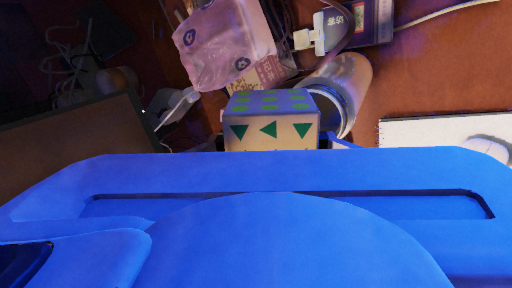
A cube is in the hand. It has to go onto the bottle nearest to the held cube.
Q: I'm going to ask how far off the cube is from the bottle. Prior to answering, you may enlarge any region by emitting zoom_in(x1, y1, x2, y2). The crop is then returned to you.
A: zoom_in(180, 10, 360, 190)
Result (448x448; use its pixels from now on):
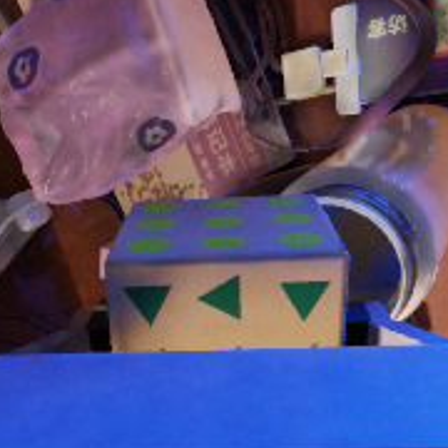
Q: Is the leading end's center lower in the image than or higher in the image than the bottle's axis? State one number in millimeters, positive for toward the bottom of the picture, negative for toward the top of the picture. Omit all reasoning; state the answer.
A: -0.8
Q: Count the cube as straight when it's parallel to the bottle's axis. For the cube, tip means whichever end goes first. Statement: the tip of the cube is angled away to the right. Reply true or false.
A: false
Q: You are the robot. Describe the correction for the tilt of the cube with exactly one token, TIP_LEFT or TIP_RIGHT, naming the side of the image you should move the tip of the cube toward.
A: TIP_RIGHT
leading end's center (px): [225, 282]
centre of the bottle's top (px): [326, 276]
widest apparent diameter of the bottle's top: 159 px
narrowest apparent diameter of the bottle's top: 144 px
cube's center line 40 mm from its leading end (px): [226, 335]
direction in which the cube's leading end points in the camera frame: [0.05, -0.44, 0.90]
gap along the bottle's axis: 22.1 mm
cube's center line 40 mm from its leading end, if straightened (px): [167, 333]
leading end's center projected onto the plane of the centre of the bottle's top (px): [250, 260]
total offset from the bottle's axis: 27.9 mm
